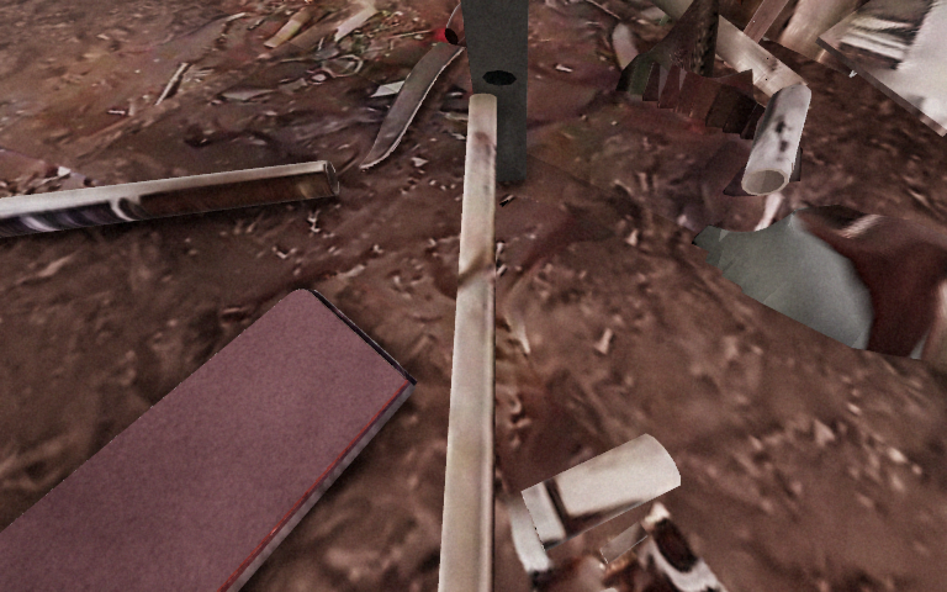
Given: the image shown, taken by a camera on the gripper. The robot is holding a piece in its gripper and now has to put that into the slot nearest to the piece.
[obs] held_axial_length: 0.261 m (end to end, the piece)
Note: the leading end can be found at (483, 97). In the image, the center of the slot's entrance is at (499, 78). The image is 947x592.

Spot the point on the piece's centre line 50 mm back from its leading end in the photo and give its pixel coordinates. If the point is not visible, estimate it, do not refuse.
(480, 166)
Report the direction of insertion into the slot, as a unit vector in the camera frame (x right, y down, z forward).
[0.03, -0.90, 0.44]
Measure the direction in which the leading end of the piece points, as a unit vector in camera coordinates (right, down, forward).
[0.03, -0.90, 0.44]
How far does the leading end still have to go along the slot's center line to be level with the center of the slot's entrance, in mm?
1.1 mm
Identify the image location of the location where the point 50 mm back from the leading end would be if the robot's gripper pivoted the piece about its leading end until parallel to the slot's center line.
(481, 165)
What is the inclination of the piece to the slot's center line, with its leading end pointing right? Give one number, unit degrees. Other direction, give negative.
0.3
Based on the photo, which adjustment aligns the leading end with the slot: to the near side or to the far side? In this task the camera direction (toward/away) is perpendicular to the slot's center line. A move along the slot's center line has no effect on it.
near side
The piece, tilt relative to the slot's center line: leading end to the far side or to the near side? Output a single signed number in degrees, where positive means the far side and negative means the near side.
-0.4
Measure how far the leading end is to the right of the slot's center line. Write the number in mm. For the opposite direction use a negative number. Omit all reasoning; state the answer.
-8.3
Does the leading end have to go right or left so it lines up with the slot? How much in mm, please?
right, 8.3 mm
